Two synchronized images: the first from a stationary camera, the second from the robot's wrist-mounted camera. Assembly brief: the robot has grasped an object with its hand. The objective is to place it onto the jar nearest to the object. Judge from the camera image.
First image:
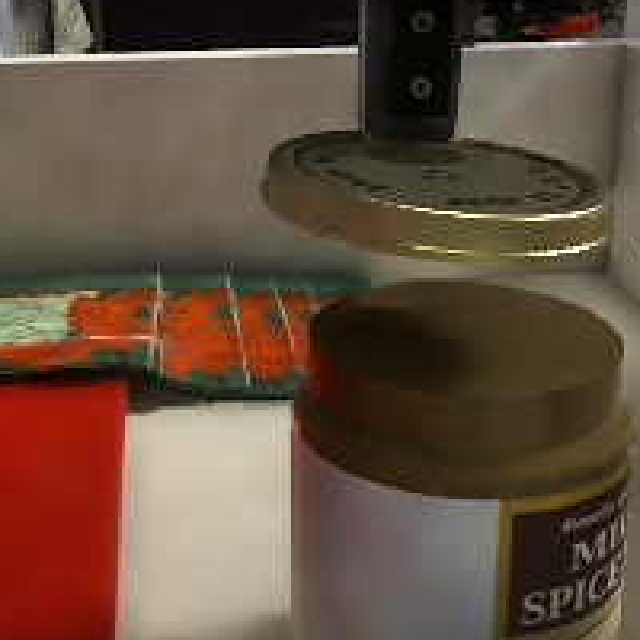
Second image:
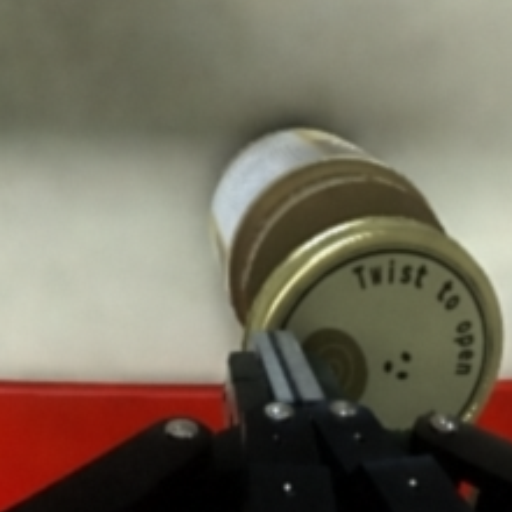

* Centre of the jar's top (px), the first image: (462, 332)
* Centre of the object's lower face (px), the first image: (432, 209)
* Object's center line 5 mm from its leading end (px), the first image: (435, 186)
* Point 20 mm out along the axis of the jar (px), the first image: (466, 244)
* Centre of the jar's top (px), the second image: (355, 290)
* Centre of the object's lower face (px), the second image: (374, 352)
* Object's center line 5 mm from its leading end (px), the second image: (380, 358)
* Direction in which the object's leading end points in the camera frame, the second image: [0.01, -0.27, 0.96]
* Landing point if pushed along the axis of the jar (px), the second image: (346, 312)
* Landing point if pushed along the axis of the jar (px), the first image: (428, 330)

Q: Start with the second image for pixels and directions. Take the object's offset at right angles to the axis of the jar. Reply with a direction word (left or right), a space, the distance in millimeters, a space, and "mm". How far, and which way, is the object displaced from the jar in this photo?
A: left 2 mm

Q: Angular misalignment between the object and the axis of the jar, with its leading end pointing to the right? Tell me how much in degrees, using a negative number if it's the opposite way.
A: -0.6

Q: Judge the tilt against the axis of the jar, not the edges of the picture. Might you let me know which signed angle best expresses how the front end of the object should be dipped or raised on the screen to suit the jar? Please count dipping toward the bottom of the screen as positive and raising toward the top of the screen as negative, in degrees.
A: -5.4°

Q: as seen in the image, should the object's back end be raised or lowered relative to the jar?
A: it should be lowered.

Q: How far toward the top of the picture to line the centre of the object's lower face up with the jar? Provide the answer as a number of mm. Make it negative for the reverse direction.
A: 7

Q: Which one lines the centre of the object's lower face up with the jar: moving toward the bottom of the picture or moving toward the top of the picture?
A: Up

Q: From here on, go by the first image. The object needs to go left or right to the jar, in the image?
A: Right

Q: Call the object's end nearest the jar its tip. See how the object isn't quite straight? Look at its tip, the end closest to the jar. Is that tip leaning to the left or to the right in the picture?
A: Left

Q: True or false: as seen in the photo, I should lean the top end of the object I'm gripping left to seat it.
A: True
